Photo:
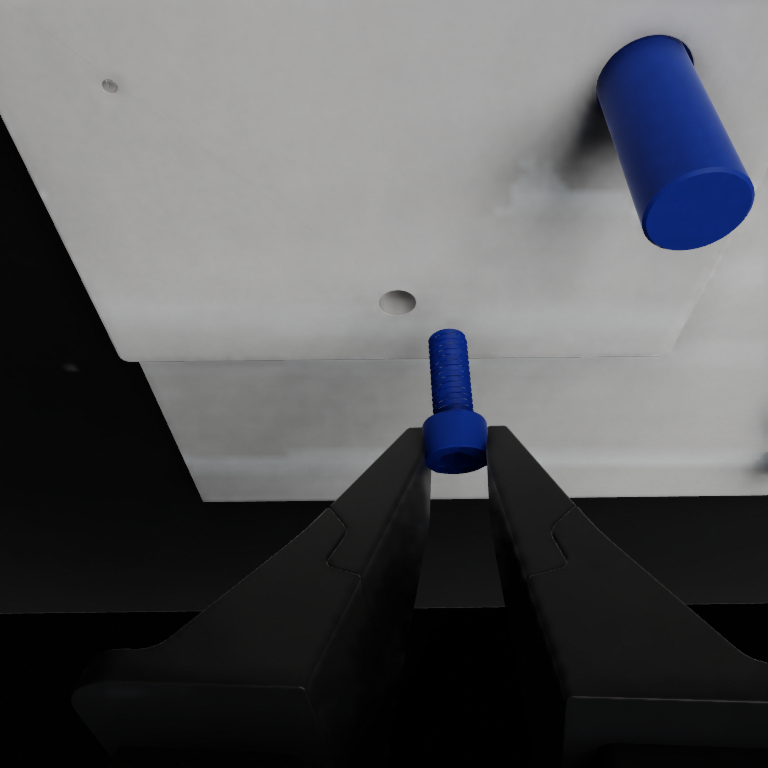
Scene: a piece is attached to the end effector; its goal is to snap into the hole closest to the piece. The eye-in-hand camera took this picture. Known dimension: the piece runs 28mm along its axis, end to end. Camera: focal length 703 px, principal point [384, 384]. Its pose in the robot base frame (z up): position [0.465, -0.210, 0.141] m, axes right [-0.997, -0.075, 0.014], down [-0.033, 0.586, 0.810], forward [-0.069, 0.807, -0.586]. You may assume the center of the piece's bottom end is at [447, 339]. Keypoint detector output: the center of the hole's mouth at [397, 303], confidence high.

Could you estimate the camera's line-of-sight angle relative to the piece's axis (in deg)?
55.3
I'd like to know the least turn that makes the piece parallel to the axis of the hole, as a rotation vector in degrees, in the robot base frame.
[4, 1, 0]
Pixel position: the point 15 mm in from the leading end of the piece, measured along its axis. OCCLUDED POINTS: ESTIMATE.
[452, 401]
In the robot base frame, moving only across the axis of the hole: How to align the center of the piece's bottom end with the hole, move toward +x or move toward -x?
+x
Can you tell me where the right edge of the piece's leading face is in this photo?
[466, 338]
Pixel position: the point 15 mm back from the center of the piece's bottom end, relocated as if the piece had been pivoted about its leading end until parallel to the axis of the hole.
[452, 398]
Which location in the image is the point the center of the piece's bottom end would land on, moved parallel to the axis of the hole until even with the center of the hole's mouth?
[440, 260]
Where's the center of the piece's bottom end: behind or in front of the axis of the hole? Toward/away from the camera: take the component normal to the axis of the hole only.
In front
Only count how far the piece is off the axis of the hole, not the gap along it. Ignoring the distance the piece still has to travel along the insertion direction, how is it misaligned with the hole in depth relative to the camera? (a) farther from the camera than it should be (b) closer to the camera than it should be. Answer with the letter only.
b
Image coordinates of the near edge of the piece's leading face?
[447, 328]
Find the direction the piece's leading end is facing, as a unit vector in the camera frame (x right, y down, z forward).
[-0.02, -0.85, 0.52]
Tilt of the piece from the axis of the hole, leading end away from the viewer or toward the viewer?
Toward
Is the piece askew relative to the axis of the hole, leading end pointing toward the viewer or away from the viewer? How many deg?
4.5 deg toward
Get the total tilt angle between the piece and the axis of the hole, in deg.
4.5
